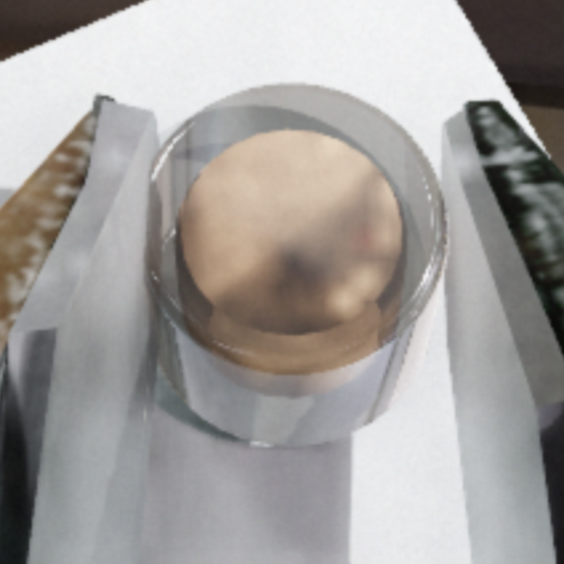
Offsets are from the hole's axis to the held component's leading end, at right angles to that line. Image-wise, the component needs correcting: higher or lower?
Higher

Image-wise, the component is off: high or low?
Low

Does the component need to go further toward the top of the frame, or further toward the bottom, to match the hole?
Further toward the top

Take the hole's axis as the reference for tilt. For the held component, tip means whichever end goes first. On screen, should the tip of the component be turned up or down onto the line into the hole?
up

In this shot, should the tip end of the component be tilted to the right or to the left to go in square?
It should be tilted to the left.

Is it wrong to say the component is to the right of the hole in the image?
No

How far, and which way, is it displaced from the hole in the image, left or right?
2 mm right

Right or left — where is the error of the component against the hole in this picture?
Right
